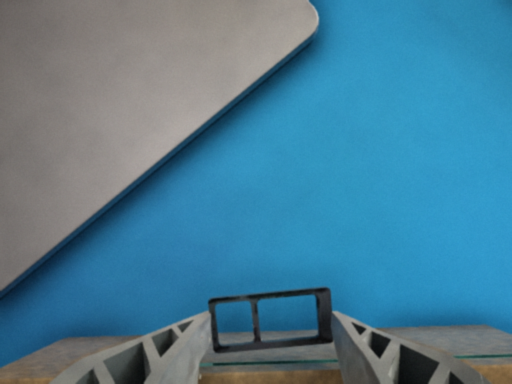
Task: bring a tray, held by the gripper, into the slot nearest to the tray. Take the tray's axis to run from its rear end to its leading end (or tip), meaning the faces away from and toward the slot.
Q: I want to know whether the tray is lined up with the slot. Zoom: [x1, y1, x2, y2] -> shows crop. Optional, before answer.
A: [150, 134, 400, 384]
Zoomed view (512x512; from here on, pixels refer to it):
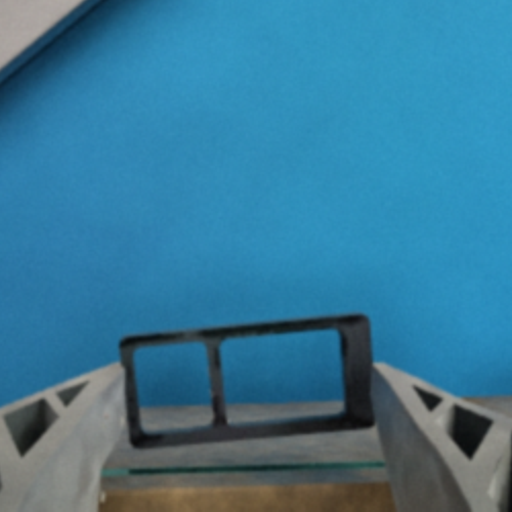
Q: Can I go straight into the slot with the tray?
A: No. Swing the tray's rear end 10° farther from the camera, pivoting on its leading end. Roll it 8° clockwise, as seen from its rear end. Shift the tray 0.0026 m farther from the camera. Then slide it straight in.
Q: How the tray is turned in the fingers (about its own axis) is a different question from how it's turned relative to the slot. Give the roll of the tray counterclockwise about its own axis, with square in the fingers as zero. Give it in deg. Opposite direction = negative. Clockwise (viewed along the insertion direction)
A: +9
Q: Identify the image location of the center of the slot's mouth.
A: [255, 468]
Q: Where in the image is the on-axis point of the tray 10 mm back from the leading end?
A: [250, 357]
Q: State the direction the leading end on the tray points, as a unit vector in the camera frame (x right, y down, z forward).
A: [0.05, 1.00, 0.06]
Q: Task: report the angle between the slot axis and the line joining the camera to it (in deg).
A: 76°
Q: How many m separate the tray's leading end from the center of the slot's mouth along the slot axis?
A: 0.0044 m
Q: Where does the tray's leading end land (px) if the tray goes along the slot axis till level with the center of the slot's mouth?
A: [256, 473]
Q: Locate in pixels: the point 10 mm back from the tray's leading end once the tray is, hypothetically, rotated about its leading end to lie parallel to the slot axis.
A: [251, 353]
